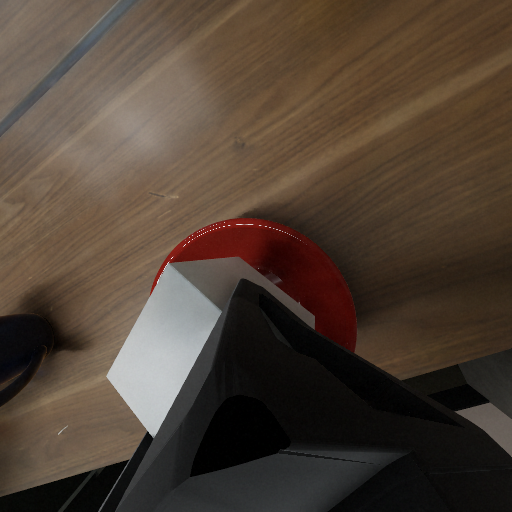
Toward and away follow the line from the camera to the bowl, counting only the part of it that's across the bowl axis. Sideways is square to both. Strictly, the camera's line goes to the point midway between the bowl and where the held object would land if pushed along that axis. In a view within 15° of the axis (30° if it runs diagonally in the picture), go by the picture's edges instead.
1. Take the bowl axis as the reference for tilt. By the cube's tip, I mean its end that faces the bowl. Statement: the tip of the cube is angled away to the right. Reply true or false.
true
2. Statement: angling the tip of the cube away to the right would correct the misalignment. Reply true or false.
false
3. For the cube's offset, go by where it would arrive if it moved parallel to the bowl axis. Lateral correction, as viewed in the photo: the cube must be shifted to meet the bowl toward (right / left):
Left
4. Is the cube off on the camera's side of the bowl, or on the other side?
the camera's side
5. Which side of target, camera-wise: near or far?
Near.
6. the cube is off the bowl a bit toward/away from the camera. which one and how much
toward, 11 mm
